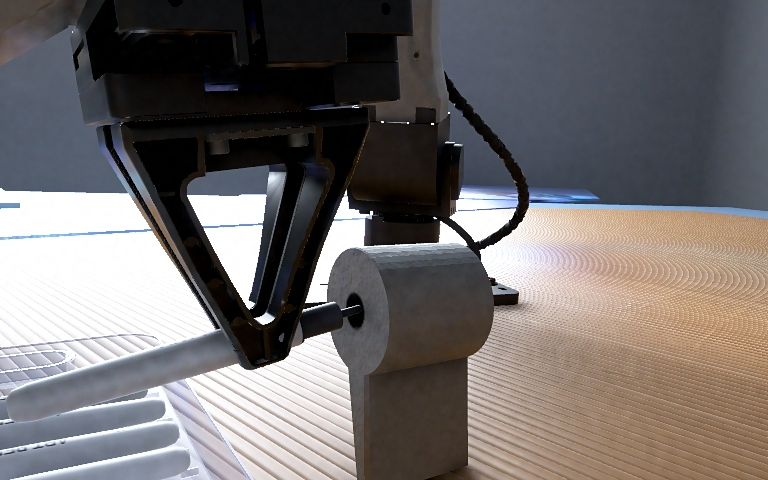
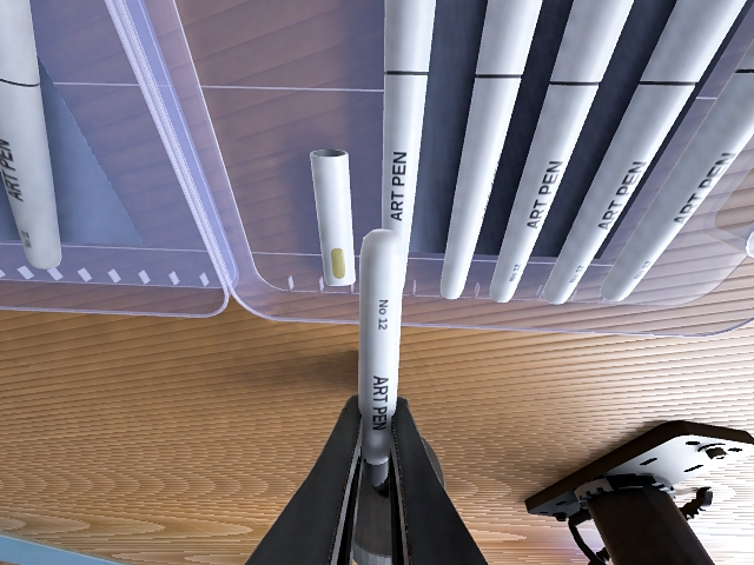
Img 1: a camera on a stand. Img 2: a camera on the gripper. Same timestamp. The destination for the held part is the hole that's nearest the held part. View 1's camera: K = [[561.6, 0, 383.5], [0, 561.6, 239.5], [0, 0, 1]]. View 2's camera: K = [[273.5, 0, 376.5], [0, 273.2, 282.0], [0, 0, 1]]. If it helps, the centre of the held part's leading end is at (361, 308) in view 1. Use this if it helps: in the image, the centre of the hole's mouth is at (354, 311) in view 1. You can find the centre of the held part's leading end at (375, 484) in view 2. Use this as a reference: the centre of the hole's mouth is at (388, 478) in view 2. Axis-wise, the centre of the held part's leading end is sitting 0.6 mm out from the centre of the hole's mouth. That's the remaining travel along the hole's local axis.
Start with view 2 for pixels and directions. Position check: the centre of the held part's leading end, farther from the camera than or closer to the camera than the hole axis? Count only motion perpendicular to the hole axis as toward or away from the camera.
closer
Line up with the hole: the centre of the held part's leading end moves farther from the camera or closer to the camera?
farther
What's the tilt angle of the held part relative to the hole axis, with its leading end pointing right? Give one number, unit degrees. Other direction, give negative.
0
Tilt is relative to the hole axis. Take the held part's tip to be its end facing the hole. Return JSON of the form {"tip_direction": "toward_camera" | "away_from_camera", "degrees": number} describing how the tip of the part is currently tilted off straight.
{"tip_direction": "toward_camera", "degrees": 9}
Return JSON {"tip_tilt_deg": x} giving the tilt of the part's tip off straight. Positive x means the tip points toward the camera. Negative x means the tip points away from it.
{"tip_tilt_deg": 9}
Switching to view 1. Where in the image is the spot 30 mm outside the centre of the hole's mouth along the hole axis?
(273, 320)
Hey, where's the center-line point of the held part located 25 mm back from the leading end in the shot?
(293, 327)
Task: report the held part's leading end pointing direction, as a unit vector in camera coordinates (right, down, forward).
[0.84, -0.19, 0.50]
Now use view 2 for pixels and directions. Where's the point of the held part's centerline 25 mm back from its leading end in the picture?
(376, 446)
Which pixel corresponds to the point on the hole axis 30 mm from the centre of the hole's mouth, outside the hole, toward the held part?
(391, 445)
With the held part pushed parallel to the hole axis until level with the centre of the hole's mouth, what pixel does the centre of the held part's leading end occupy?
(375, 484)
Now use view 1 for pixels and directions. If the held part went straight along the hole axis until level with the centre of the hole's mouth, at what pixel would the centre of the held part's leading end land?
(362, 308)
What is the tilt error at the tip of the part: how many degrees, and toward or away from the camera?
3° toward the camera
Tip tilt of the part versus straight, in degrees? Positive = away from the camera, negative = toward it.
-3°
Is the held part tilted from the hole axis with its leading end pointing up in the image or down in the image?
up
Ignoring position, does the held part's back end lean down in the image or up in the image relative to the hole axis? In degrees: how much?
8° down
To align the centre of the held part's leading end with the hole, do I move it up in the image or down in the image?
down
